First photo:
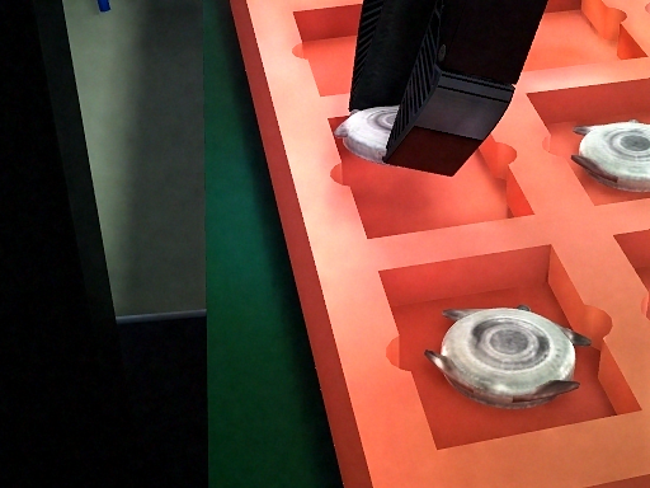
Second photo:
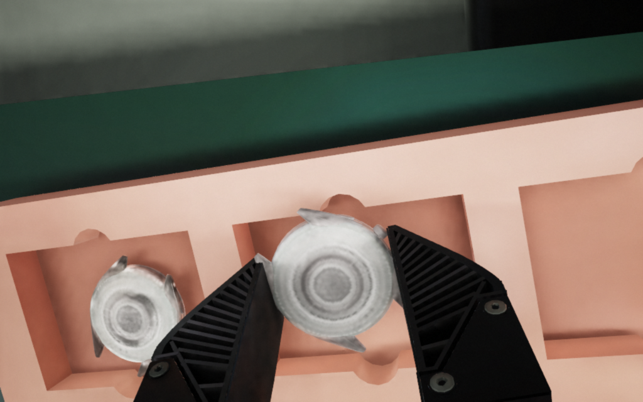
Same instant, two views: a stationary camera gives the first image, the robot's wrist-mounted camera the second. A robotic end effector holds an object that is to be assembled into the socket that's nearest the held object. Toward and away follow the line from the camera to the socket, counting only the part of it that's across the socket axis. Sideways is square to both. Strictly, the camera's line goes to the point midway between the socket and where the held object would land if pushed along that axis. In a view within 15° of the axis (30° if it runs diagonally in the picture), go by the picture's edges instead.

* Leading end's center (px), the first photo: (399, 147)
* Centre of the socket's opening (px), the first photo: (424, 165)
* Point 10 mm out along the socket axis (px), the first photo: (424, 141)
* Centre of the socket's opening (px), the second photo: (358, 290)
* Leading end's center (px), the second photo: (333, 273)
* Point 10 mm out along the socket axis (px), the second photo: (354, 299)
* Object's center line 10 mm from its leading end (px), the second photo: (332, 284)
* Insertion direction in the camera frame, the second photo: [0.20, -0.14, 0.97]
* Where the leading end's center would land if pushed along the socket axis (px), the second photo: (339, 264)
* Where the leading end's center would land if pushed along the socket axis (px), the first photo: (399, 175)
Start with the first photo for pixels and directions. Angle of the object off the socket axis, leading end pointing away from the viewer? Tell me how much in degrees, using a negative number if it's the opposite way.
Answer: -9
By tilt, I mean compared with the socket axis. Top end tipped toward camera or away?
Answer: away
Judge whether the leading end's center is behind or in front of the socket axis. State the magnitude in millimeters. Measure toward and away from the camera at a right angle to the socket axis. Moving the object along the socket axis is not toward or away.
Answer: In front, 7.6 mm
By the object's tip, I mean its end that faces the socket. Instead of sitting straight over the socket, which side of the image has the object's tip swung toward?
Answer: Left
